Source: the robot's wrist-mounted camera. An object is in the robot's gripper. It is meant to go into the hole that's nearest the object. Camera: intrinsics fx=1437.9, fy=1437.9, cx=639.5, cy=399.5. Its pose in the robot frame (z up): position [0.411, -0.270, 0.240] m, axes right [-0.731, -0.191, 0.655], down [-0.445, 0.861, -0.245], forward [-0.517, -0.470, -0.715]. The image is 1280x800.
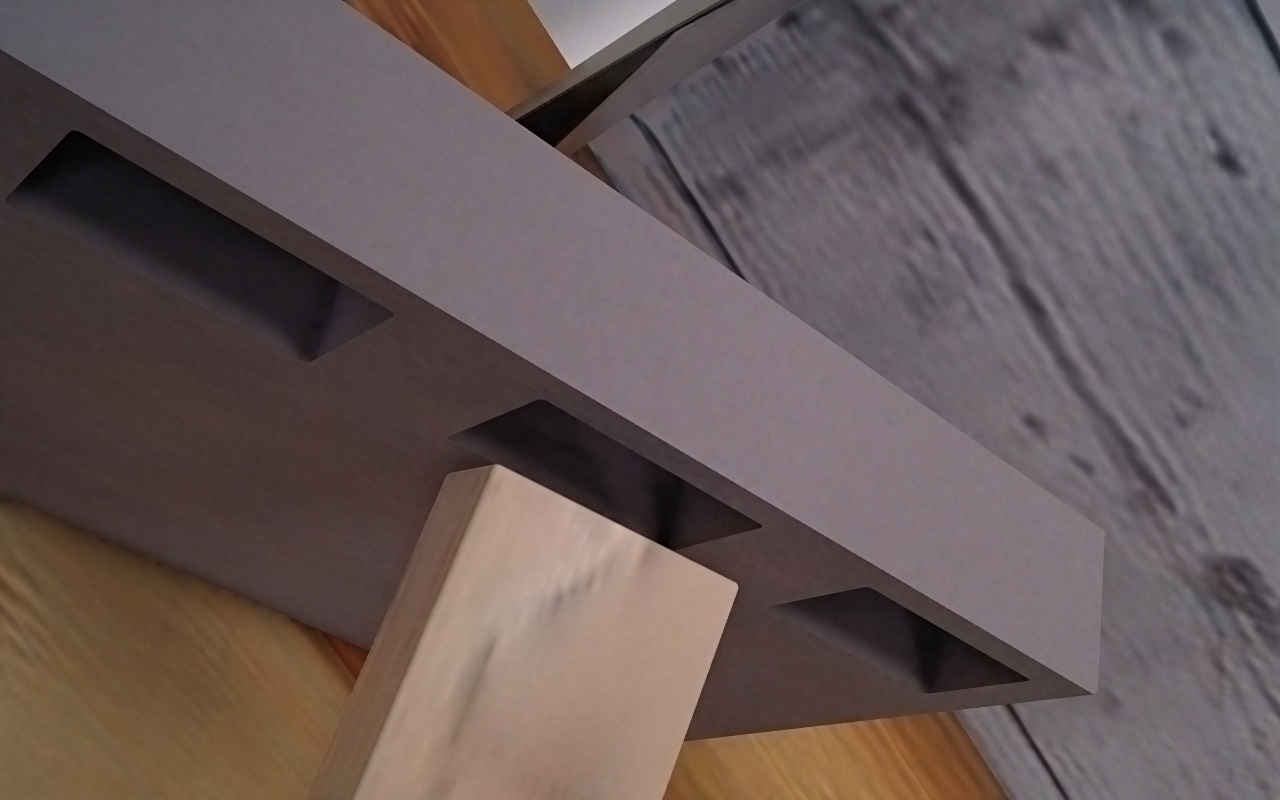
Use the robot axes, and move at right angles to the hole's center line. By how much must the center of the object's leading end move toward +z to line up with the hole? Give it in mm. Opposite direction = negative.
-1.3
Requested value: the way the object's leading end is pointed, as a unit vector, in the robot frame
[-0.01, -0.97, 0.24]
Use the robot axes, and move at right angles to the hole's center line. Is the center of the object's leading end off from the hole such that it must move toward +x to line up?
no
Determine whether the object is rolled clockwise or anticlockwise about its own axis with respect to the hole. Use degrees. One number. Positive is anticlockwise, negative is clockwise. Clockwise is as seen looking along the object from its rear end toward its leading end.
10
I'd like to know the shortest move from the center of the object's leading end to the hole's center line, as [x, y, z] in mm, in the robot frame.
[-1.4, 0.0, -1.3]
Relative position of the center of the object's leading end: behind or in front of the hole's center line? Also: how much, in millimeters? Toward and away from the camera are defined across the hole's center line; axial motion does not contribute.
1.9 mm in front
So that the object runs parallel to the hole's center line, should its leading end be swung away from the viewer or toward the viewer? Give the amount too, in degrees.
11° away
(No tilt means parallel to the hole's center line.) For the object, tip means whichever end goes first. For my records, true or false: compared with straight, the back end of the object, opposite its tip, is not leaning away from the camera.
False
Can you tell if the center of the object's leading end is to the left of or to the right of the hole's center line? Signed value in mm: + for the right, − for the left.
-0.4
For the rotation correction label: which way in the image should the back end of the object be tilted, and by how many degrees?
Right, 9°
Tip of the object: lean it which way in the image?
Left
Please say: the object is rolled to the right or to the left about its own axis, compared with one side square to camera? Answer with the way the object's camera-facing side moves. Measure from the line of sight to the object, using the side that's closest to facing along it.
right
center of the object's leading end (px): (593, 526)
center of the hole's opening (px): (607, 482)
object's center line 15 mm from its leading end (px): (537, 665)
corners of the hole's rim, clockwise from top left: (445, 437), (541, 398), (765, 526), (662, 553)
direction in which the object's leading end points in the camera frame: [0.36, -0.89, 0.29]
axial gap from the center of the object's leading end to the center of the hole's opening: 6.0 mm
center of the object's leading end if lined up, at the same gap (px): (595, 534)
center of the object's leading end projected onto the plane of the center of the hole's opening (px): (605, 474)
